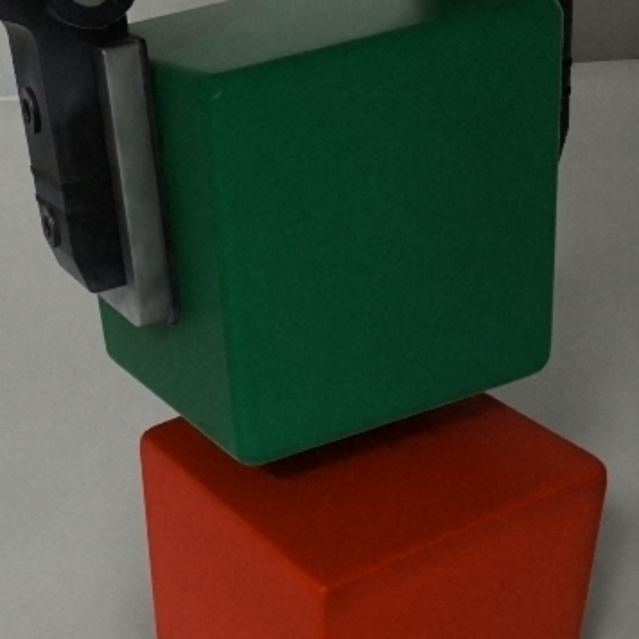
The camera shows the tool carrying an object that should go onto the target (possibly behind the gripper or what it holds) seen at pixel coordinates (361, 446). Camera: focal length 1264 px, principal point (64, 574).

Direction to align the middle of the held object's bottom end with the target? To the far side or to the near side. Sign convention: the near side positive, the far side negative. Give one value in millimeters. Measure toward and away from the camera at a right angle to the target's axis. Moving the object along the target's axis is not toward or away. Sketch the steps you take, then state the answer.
Bottom at (312, 366), target at (361, 446)
Gap along the axis ≈ 6.4 mm
Pushed straight on, it lands at (312, 403)
Its miss has a component of 43.4 px to the far side
Scale that way ≈ 3.47 px/mm
Offset = 43.4 / 3.47 = 12.5 mm
Answer: +12.5
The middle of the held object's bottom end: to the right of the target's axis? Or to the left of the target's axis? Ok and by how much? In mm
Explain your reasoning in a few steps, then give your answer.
Bottom at (312, 366), target at (361, 446)
Gap along the axis ≈ 6.4 mm
Pushed straight on, it lands at (312, 403)
Its miss has a component of 49.0 px left
Scale that way ≈ 6.74 px/mm
Offset = 49.0 / 6.74 = 7.3 mm
Answer: left, 7.3 mm
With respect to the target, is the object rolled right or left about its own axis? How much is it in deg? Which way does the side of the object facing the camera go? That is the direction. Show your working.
Across its bottom, its midline runs from (167, 411) to (450, 323)
Matched to the target, that would run from (174, 416) to (441, 320)
So it's rolled about 5° left
Answer: left, 5°
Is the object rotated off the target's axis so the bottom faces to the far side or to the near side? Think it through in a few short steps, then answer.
If it were straight, the object would be seen about 61° from end-on
It's seen about 67° from end-on
Its rear end leans 67 - 61 = 6° to the far side, so its bottom points to the near side
Answer: near side
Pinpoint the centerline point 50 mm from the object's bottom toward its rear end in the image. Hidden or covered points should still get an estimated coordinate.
(290, 17)
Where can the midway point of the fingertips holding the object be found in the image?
(312, 278)
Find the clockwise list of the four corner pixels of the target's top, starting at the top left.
(134, 430), (391, 335), (615, 463), (320, 591)
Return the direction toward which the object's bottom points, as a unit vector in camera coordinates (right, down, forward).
[0.16, 0.84, 0.52]
